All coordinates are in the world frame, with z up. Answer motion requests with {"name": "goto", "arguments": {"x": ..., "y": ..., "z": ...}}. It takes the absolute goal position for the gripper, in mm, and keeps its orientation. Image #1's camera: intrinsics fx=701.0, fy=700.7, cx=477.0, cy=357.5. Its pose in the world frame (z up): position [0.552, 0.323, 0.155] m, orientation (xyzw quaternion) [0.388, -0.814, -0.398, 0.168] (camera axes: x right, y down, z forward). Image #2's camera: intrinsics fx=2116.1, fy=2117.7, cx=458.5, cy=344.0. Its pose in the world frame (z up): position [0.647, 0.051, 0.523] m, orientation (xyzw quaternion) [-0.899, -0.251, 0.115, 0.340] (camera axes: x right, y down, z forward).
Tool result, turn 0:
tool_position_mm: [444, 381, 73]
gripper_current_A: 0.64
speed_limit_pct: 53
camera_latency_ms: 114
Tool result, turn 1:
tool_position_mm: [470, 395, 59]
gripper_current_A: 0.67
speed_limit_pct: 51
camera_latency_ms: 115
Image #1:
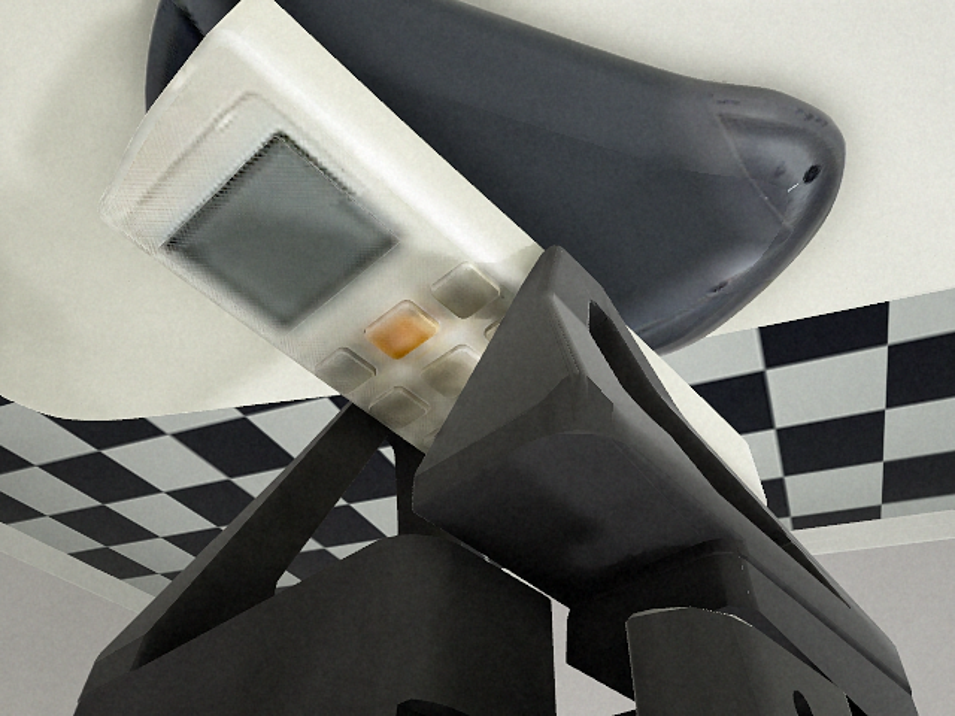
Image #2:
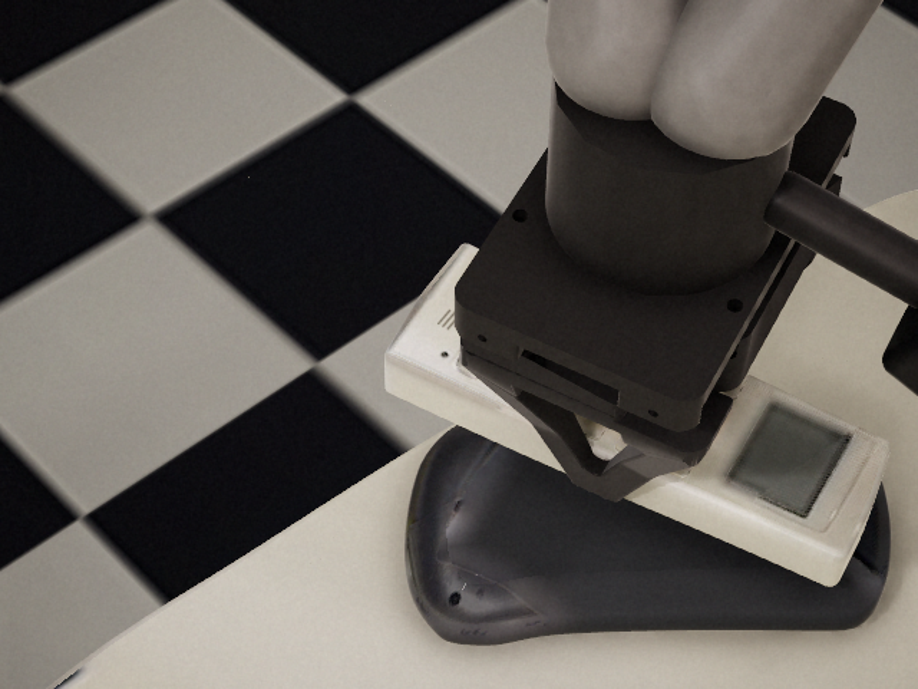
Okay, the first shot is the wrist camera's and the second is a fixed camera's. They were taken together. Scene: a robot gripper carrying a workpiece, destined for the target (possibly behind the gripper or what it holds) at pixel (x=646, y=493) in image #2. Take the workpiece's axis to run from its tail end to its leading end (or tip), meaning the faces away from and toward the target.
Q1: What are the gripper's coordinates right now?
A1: [470, 395, 59]

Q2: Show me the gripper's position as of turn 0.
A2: [444, 381, 73]
